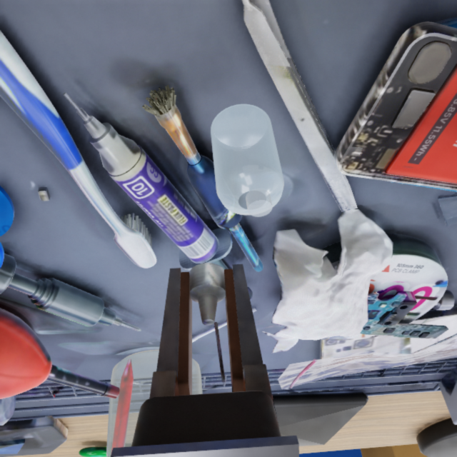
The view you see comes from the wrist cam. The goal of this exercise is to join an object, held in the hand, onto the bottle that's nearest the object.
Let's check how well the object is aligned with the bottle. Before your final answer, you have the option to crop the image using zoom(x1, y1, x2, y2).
zoom(110, 170, 350, 410)
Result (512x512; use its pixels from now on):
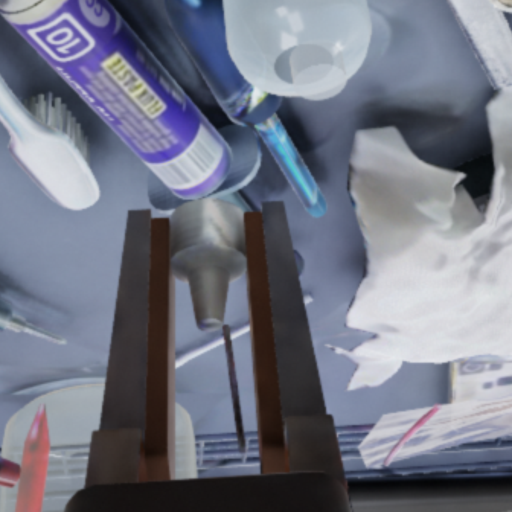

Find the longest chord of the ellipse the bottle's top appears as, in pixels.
54

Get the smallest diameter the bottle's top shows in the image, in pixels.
35

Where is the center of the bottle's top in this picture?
(320, 82)

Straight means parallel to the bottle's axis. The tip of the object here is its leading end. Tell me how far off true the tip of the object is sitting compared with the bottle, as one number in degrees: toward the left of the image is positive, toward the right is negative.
-3.2°

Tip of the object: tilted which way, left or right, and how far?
3.2° to the right

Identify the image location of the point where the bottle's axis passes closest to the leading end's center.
(340, 188)

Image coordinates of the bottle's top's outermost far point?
(321, 100)

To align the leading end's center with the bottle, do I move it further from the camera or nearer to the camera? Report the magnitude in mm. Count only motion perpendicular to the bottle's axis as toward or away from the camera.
4 mm nearer

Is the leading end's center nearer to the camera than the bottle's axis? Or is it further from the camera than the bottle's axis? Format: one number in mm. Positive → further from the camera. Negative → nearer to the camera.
4

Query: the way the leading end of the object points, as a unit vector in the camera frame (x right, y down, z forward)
[-0.04, -0.76, 0.64]

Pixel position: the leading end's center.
(207, 221)

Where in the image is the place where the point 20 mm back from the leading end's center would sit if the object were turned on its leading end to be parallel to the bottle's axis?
(216, 326)

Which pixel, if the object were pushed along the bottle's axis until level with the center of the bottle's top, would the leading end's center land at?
(198, 114)

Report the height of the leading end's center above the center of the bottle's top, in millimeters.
24
